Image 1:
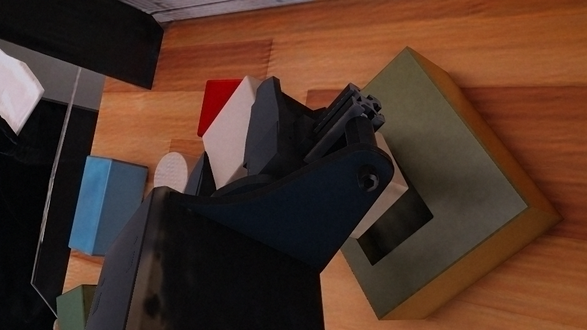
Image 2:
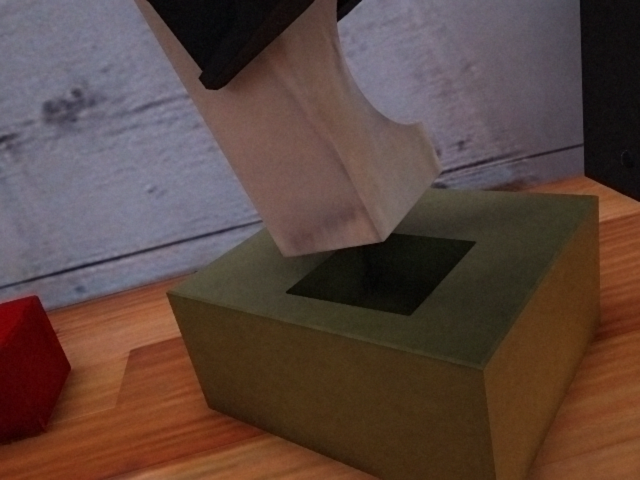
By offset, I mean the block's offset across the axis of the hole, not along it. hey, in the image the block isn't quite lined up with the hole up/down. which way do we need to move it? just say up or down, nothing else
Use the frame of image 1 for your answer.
down

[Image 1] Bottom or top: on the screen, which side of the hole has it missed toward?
top

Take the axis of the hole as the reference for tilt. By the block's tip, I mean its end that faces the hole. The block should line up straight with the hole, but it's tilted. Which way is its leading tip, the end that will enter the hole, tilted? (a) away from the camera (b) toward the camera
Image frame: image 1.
b

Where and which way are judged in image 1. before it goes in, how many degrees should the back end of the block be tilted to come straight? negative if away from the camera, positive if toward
+16°

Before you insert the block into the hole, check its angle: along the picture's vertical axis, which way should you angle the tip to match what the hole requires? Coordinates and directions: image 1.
Up

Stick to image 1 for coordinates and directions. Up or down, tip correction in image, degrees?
Up 3°
